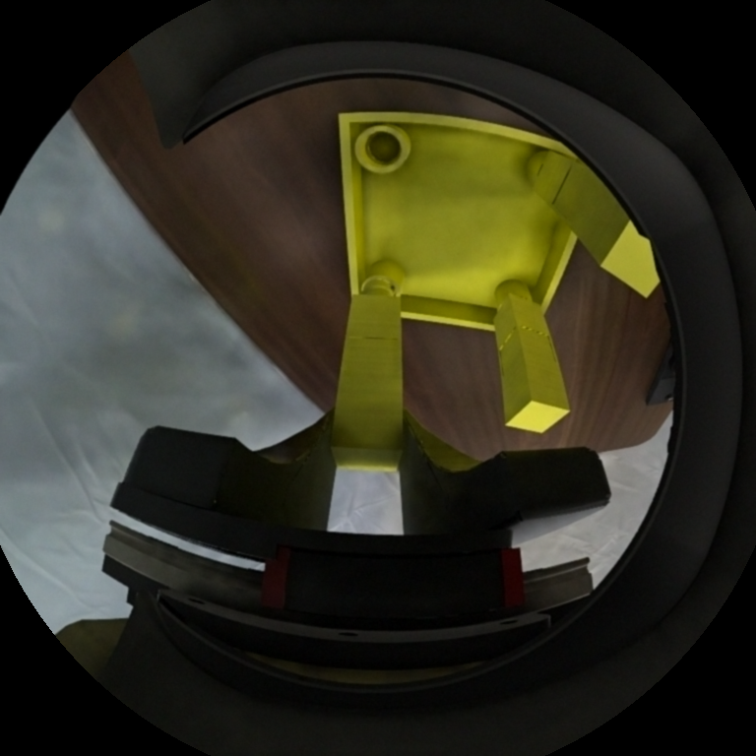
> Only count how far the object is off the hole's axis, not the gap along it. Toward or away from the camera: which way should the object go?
Away from the camera
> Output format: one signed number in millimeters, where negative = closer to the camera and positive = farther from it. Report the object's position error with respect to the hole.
-15
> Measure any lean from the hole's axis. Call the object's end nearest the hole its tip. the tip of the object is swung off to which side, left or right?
left
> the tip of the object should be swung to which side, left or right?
right
